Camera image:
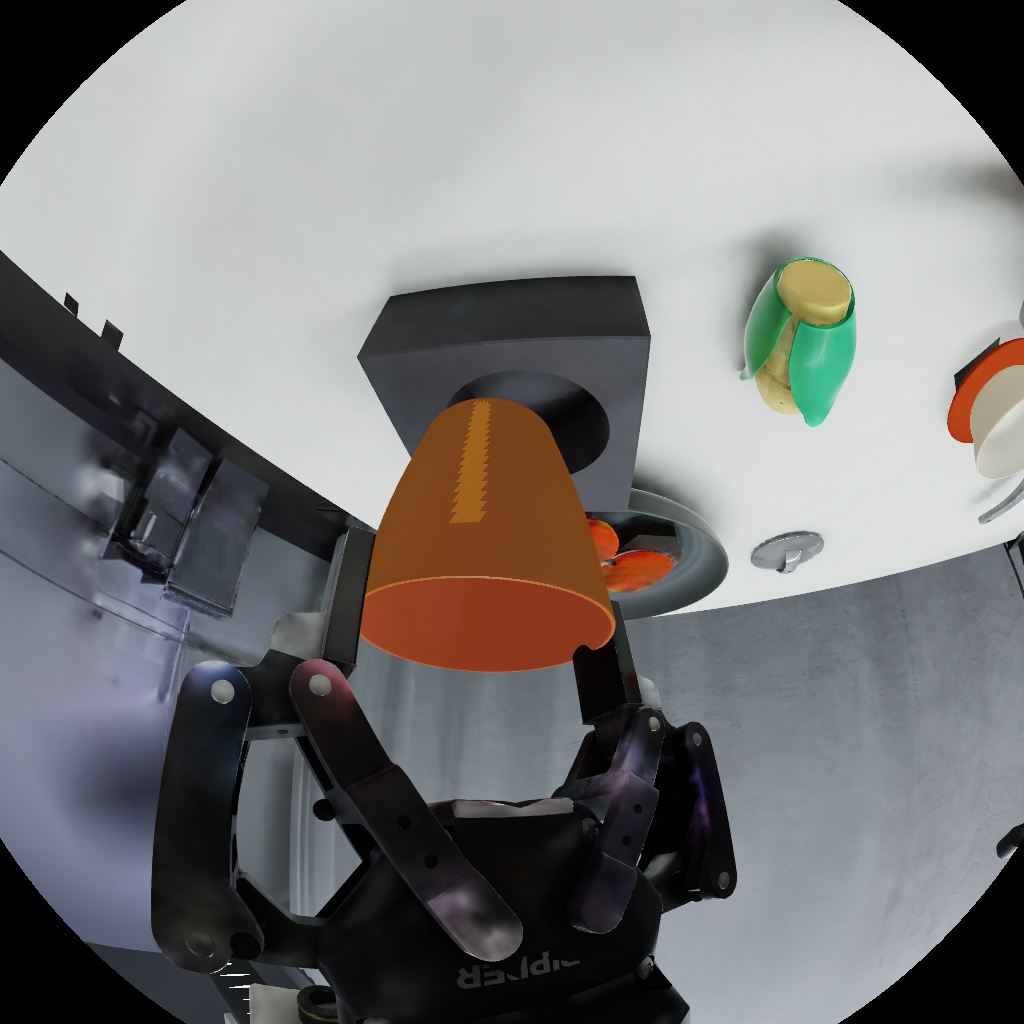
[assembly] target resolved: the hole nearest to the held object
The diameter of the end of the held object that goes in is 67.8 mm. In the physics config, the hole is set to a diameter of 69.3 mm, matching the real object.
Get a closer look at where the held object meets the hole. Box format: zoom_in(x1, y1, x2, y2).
zoom_in(280, 200, 780, 700)
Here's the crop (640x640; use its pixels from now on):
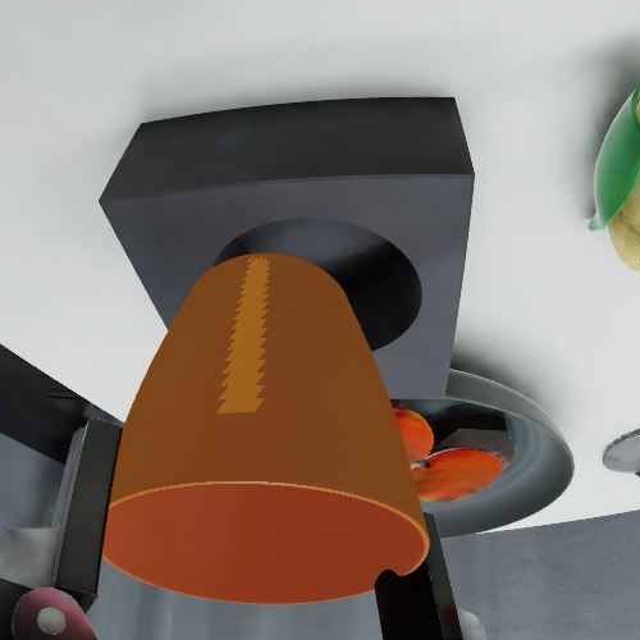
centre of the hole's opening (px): x=315, y=298
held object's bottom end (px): x=268, y=315
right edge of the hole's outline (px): x=419, y=313
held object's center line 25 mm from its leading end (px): x=265, y=377
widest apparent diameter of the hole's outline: 213 px
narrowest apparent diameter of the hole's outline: 140 px
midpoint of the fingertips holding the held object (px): x=264, y=465
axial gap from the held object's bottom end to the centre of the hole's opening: 9 mm
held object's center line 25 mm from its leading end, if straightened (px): x=257, y=383
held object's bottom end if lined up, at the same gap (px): x=312, y=320
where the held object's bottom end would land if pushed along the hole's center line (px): x=271, y=294
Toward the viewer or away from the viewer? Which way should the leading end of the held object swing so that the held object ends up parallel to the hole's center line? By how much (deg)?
8 degrees toward
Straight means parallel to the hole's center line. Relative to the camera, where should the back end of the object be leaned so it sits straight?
Away from the camera
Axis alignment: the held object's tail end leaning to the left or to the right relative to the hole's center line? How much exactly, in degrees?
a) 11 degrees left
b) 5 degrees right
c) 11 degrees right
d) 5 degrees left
b
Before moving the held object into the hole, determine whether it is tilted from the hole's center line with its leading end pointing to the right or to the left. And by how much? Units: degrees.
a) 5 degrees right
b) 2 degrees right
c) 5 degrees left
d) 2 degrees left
c
